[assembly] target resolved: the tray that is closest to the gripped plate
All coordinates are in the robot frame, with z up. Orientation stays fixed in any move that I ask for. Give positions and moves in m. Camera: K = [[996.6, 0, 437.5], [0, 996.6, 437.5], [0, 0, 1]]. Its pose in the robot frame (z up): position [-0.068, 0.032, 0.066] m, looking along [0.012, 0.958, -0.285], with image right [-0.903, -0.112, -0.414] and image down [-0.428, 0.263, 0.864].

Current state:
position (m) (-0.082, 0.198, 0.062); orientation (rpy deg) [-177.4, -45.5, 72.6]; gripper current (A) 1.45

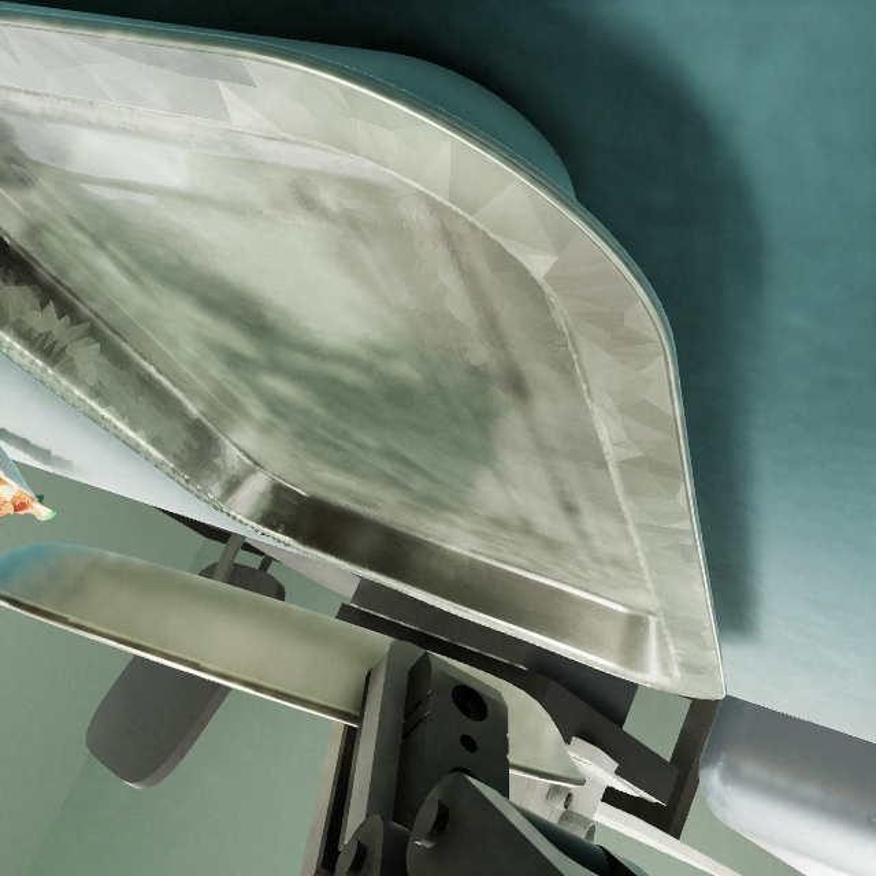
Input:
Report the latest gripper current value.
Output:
1.45 A
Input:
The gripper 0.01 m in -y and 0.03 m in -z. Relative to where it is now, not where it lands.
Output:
(0.000, -0.010, -0.030)
